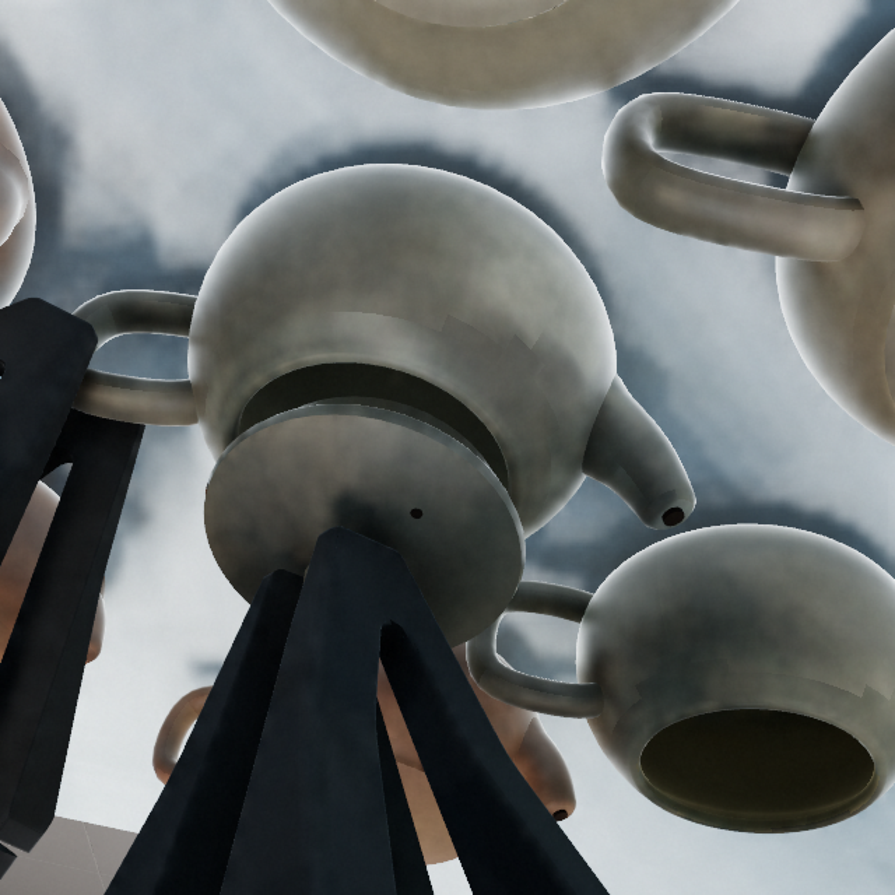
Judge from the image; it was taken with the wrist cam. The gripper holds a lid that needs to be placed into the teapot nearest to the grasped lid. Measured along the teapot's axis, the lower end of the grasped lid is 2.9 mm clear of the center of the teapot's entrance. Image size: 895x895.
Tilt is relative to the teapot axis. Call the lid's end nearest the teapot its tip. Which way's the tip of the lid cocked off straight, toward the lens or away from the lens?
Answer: Away

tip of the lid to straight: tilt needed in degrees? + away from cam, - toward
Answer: -6°

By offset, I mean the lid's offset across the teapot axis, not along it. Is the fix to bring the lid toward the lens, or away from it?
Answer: Toward the lens, 3.7 mm.

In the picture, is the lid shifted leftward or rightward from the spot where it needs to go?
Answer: It's shifted rightward.

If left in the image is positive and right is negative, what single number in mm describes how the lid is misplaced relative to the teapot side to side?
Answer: -2.2 mm

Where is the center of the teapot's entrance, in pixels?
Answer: x=370, y=473

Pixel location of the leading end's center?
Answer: x=374, y=503

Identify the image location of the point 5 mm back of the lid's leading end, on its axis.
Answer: x=368, y=523

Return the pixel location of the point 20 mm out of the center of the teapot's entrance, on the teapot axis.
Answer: x=341, y=565

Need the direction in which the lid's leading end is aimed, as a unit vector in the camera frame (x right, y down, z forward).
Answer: [0.15, -0.59, 0.79]

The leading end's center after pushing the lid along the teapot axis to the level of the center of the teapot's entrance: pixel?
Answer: x=378, y=491

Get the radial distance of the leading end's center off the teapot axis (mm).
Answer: 4.3 mm
